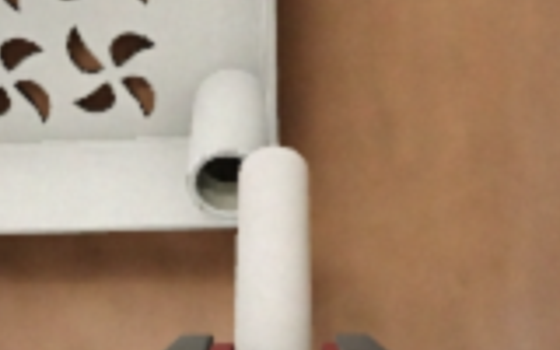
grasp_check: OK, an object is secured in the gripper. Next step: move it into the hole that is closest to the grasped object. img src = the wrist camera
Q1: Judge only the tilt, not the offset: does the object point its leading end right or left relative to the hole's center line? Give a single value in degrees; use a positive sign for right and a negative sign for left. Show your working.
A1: Leading end at (273, 174)
20 mm back along its center line: (273, 264)
If it were straight, that would be at (272, 255)
The difference has a component of 1.5 px right
At about 6.09 px/mm, that's 1.5 / 6.09 = 0.2 mm
Its tail end leans asin(0.2 / 20) = 1° that way, so its leading end points left
Answer: -1

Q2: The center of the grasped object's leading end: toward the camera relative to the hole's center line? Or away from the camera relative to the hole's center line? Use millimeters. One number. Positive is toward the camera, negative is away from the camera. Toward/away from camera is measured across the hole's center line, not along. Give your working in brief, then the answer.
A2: Leading end at (273, 174), hole at (228, 186)
Gap along the axis ≈ 8.5 mm
Pushed straight in, it lands at (274, 143)
Its miss has a component of 45.1 px toward the camera
Scale that way ≈ 4.75 px/mm
Offset = 45.1 / 4.75 = 9.5 mm
Answer: 9.5

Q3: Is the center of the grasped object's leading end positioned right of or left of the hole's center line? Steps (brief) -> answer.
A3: Leading end at (273, 174), hole at (228, 186)
Gap along the axis ≈ 8.5 mm
Pushed straight in, it lands at (274, 143)
Its miss has a component of 44.4 px right
Scale that way ≈ 5.37 px/mm
Offset = 44.4 / 5.37 = 8.3 mm
Answer: right

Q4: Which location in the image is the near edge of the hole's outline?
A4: (228, 157)

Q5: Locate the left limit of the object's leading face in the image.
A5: (239, 173)

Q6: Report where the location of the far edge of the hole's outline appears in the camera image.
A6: (228, 213)

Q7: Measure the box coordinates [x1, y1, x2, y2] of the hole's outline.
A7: [196, 157, 260, 213]

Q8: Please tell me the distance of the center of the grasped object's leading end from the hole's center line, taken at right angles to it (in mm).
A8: 12.6 mm
